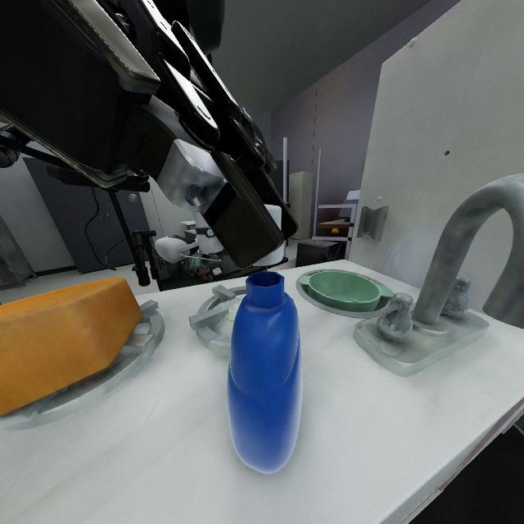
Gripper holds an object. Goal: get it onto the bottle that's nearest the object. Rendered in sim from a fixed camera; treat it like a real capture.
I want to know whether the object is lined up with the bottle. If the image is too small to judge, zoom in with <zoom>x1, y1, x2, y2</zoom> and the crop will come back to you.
<zoom>200, 220, 300, 320</zoom>
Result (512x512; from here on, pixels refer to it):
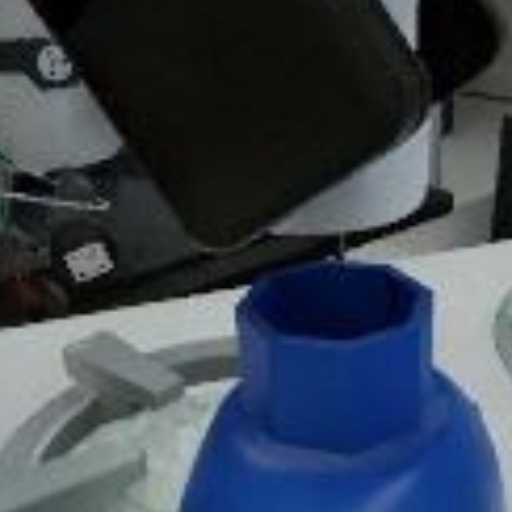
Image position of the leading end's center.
(292, 182)
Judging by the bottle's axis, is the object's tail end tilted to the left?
no
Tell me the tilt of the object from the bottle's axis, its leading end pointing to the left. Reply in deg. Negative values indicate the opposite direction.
6
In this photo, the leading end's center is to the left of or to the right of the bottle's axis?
left
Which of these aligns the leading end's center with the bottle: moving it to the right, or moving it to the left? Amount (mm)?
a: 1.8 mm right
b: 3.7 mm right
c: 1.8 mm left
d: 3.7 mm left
b
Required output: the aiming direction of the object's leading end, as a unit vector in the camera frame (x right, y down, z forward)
[-0.06, 0.92, 0.39]
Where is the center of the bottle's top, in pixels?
(335, 299)
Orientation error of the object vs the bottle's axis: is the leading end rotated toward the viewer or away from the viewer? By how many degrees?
3° away
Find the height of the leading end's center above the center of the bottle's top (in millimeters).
12.1
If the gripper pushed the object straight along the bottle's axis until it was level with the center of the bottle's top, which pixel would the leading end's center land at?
(298, 295)
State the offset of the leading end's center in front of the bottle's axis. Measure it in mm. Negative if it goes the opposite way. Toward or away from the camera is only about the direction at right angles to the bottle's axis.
-1.2
